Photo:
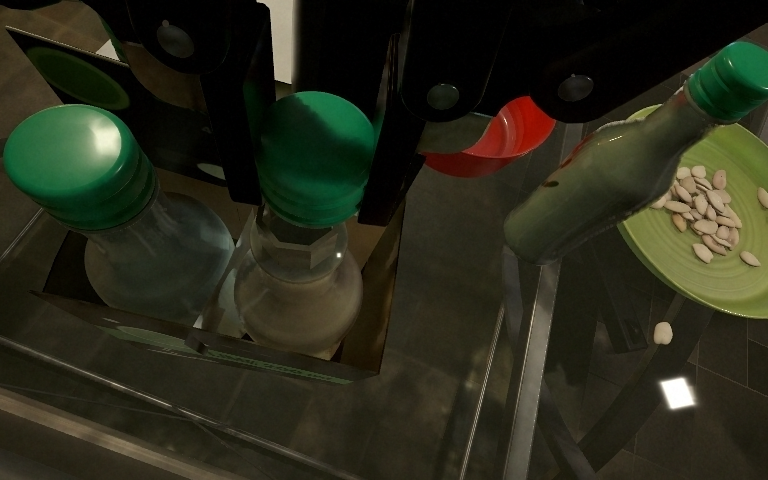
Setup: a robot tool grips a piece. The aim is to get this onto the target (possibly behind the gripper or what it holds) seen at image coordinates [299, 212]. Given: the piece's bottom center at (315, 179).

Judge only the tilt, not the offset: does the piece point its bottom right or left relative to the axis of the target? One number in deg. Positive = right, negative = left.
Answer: 0.3

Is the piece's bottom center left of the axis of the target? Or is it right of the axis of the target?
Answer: right

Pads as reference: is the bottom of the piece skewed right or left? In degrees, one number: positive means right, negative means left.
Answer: -0.3

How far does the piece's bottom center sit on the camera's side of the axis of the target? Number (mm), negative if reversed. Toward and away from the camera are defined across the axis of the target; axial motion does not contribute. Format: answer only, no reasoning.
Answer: -7

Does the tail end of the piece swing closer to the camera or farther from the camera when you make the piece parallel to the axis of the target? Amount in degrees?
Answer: 0.8° farther

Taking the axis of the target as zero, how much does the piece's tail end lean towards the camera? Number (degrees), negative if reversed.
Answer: 0.8

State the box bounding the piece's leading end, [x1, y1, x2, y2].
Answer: [258, 134, 368, 229]

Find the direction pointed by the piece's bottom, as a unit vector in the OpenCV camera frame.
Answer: [-0.18, 0.37, 0.91]

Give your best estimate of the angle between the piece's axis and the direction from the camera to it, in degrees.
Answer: 29.7

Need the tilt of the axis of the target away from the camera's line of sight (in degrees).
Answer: 26.1

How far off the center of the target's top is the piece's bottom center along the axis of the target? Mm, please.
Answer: 4 mm

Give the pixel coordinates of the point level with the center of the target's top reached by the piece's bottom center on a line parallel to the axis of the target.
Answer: (314, 187)

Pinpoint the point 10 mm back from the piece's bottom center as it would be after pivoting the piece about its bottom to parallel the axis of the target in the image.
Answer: (316, 155)
